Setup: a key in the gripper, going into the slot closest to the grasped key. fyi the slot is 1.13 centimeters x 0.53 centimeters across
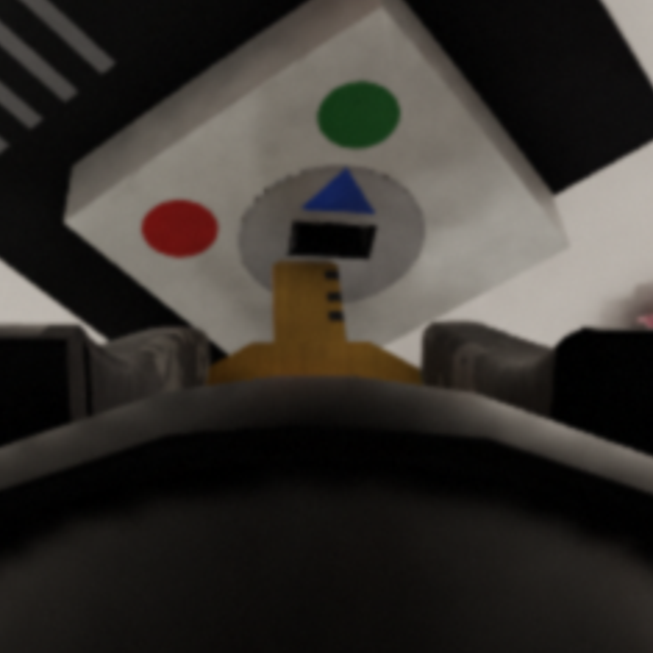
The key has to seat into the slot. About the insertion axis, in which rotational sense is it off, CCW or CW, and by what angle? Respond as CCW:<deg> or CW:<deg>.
CCW:6.1

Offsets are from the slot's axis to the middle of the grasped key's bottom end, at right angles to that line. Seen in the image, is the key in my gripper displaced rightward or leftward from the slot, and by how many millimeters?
Leftward, 4.7 mm

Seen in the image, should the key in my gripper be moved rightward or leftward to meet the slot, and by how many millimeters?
Rightward, 4.7 mm

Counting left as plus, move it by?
-4.7 mm

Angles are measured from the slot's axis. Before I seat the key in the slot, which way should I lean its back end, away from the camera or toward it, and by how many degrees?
Away from the camera, by 12.8 degrees.

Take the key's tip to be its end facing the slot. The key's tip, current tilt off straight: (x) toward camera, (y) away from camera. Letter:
y
